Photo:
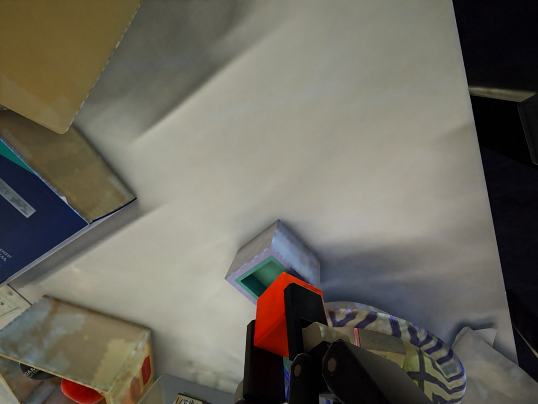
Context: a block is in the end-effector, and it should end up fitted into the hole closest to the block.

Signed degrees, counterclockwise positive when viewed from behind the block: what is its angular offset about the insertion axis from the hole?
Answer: +12
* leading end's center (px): [288, 294]
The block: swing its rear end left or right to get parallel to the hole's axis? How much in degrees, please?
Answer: left, 10 deg
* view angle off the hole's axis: 47 deg
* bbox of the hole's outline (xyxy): [240, 260, 303, 307]
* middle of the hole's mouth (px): [271, 285]
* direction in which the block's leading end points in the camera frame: [0.01, -0.49, 0.87]
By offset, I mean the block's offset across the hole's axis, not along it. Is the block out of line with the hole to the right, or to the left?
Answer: right
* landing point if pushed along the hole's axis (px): [289, 287]
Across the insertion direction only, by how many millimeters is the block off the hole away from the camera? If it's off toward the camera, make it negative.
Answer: -2.3 mm
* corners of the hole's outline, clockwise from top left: [240, 281], [271, 260], [303, 289], [270, 307]
